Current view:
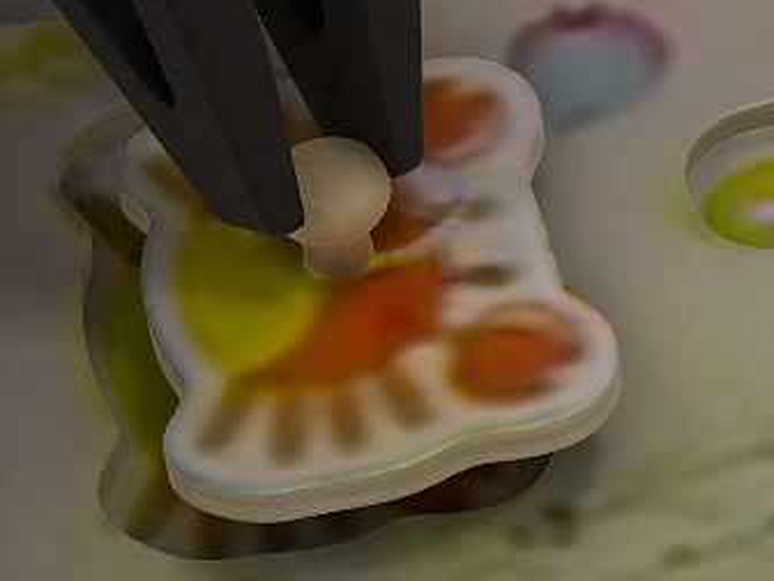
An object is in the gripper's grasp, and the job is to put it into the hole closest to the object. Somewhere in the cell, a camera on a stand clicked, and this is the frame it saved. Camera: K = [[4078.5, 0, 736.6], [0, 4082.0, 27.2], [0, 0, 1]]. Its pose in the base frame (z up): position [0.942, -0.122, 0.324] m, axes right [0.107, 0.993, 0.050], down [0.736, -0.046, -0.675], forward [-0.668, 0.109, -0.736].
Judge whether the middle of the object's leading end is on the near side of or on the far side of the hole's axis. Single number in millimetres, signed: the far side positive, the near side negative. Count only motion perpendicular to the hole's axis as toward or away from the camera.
-4.1

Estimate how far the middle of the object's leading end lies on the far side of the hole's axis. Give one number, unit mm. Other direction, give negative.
-4.1

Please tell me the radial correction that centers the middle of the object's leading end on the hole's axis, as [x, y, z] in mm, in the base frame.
[-4.2, -5.9, 0.0]

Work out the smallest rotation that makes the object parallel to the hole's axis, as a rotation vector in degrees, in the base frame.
[-6, 9, 0]

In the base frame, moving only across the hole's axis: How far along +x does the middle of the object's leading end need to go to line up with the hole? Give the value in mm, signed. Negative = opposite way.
-4.2

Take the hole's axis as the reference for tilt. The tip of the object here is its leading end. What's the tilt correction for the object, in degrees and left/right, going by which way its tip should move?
6° left

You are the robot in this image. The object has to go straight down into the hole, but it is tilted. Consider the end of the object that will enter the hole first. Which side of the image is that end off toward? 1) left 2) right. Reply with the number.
2

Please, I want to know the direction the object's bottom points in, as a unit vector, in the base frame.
[0.16, 0.10, -0.98]

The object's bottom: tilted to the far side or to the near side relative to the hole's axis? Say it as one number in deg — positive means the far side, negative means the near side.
-9

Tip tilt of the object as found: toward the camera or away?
As found, the tip is tilted 9° toward the camera.

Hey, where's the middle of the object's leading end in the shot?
(363, 287)

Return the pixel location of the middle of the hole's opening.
(302, 299)

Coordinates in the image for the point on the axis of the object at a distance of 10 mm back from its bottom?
(350, 210)

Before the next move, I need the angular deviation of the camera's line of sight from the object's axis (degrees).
48

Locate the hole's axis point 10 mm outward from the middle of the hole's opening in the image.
(299, 235)

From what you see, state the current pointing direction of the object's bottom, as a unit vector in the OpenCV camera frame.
[0.07, 0.77, 0.63]

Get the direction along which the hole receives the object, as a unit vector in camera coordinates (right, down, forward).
[-0.05, 0.68, 0.74]

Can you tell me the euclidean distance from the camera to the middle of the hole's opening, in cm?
40.6 cm

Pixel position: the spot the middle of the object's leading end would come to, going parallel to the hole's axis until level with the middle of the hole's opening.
(364, 329)

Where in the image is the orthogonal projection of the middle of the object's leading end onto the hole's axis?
(300, 257)

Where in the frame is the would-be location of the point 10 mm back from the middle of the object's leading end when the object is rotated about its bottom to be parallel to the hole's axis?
(361, 221)

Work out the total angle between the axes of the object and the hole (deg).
11
